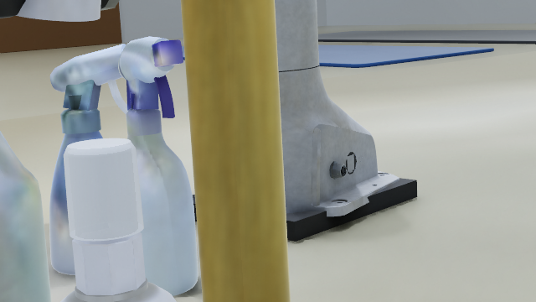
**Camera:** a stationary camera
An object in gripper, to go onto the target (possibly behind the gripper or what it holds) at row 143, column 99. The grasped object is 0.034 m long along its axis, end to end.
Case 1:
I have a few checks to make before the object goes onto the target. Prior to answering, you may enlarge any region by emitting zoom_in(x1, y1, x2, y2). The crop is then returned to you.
zoom_in(0, 0, 260, 260)
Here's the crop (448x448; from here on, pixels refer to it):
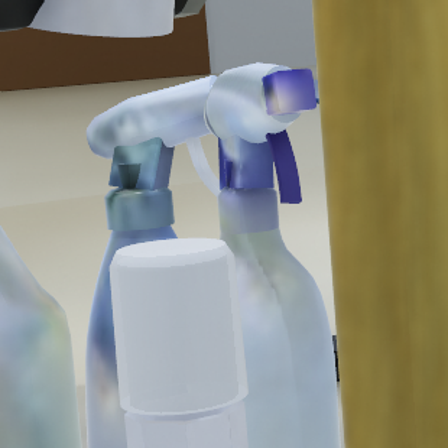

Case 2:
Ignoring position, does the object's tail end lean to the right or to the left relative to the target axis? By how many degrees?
Right, 8°

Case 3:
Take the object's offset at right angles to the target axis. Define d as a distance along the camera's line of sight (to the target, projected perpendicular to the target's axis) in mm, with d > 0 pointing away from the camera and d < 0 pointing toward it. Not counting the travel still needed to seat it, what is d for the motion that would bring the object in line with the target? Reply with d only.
5

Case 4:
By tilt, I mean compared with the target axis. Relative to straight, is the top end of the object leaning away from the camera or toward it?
It leans 8 degrees toward the camera.

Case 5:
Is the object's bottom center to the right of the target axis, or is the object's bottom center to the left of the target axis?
Left
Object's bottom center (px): (89, 23)
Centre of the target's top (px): (170, 247)
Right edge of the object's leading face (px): (172, 30)
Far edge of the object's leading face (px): (91, 12)
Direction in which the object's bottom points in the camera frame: [-0.11, 0.96, 0.27]
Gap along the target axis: 32 mm
